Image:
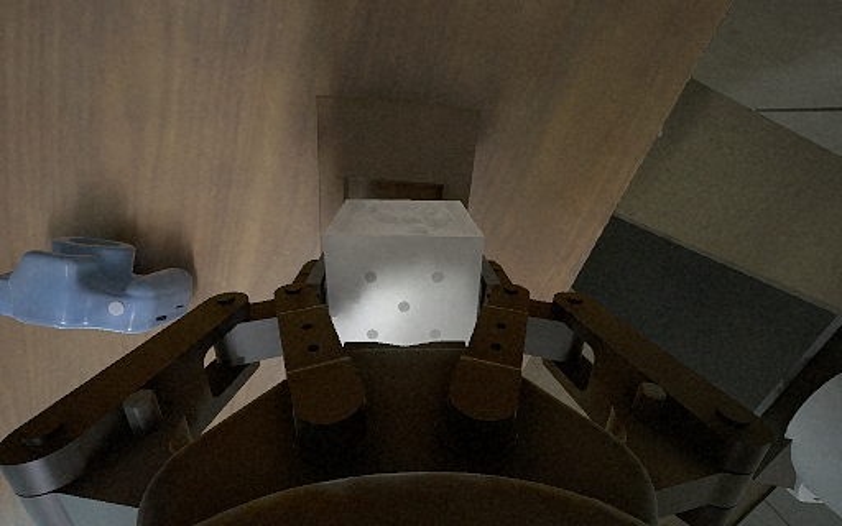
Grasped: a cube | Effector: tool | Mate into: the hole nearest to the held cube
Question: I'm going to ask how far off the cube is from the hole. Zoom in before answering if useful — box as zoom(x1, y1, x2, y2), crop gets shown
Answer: zoom(290, 100, 540, 350)
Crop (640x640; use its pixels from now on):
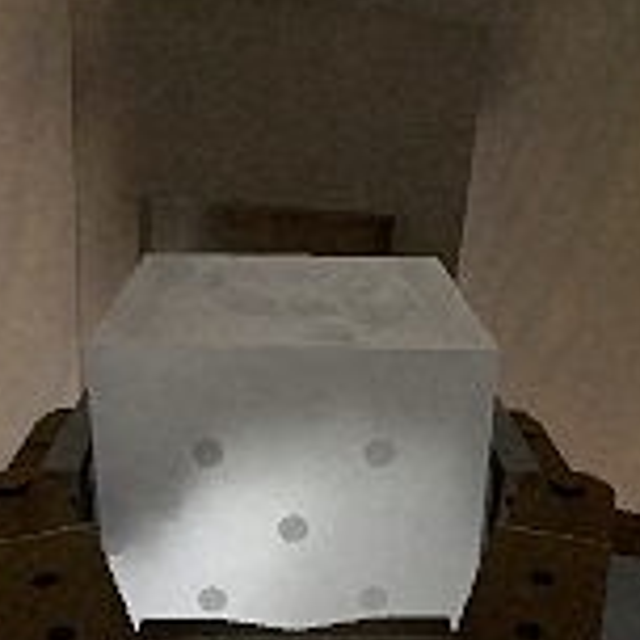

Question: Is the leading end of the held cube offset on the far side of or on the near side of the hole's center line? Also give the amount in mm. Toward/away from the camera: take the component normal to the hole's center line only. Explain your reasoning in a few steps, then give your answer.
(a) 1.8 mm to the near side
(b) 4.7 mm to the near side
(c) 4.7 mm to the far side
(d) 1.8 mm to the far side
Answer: Leading end at (291, 392), hole at (268, 335)
Gap along the axis ≈ 22.2 mm
Pushed straight in, it lands at (289, 356)
Its miss has a component of 20.9 px to the far side
Scale that way ≈ 4.49 px/mm
Offset = 20.9 / 4.49 = 4.7 mm
Final answer: c

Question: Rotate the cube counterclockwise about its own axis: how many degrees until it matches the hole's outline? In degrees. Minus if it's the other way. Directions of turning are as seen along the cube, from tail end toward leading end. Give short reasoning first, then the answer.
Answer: Across its leading end, its midline runs from (151, 392) to (429, 393)
Matched to the hole, that would run from (151, 384) to (428, 400)
So it's rolled about 3° counterclockwise
Final answer: -3
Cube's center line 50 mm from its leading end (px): (293, 520)
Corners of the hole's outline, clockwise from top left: (138, 195), (409, 215), (382, 458), (137, 446)
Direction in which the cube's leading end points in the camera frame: [-0.05, -0.39, 0.92]
